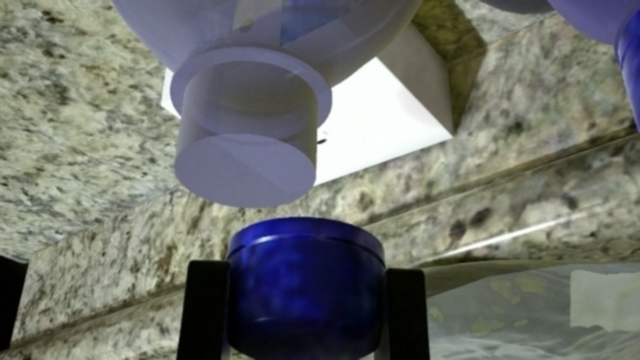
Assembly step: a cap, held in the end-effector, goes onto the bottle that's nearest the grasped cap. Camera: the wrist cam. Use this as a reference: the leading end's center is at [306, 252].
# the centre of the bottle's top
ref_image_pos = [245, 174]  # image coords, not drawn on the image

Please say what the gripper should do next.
Shift the cap 12 mm left and 15 mm to the near side. Then push it straight on.
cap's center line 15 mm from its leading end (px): [303, 326]
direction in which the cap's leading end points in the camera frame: [0.03, -0.86, 0.51]
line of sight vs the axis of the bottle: 59.0°
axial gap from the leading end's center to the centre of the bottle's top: 8 mm
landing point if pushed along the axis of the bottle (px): [307, 216]
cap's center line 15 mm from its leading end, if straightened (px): [304, 326]
